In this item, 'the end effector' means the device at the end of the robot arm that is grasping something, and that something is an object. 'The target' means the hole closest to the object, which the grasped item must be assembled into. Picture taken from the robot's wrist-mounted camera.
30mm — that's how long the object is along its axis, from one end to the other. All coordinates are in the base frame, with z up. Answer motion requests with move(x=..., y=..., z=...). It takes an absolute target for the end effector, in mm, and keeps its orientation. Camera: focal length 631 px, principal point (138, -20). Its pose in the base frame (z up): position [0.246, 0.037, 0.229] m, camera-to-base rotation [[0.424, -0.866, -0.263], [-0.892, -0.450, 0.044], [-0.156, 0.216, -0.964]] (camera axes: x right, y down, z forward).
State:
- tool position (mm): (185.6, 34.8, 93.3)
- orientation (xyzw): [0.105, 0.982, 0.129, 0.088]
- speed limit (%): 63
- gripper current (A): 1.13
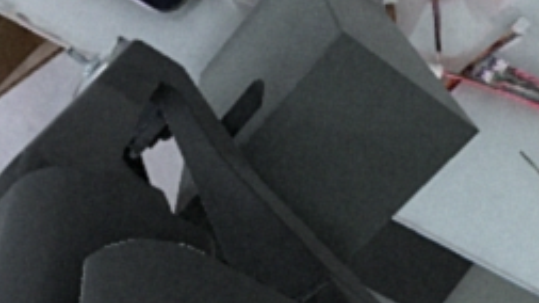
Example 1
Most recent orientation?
[0.105, 0.982, 0.129, 0.088]
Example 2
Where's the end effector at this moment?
(185.6, 34.8, 93.3)
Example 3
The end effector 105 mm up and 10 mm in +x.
move(x=195.6, y=34.8, z=198.3)
